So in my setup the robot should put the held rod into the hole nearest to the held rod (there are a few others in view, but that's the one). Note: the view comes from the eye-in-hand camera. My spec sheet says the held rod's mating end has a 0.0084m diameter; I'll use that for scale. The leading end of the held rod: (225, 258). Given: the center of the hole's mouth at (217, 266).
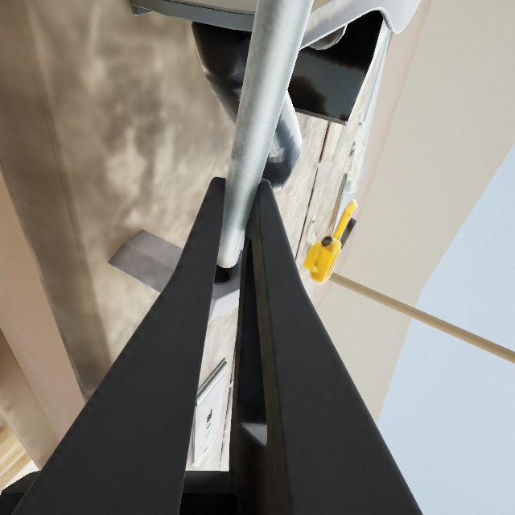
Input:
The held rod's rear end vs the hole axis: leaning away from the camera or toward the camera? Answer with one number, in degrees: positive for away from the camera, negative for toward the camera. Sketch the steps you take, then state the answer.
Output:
If it were straight, the held rod would be seen about 29° from end-on
It's seen about 32° from end-on
Its rear end leans 32 - 29 = 3° away from the camera, so its leading end points toward the camera
=> +3
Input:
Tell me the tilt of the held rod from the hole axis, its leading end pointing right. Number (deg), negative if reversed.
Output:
+2
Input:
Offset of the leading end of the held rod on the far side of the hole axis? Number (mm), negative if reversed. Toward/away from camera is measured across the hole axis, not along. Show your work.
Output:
Leading end at (225, 258), hole at (217, 266)
Gap along the axis ≈ 3.5 mm
Pushed straight in, it lands at (223, 263)
Its miss has a component of 4.6 px away from the camera
Scale that way ≈ 2.51 px/mm
Offset = 4.6 / 2.51 = 1.8 mm
=> +1.8
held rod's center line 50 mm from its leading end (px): (253, 142)
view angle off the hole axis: 27°
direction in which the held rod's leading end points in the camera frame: [-0.20, 0.52, 0.83]
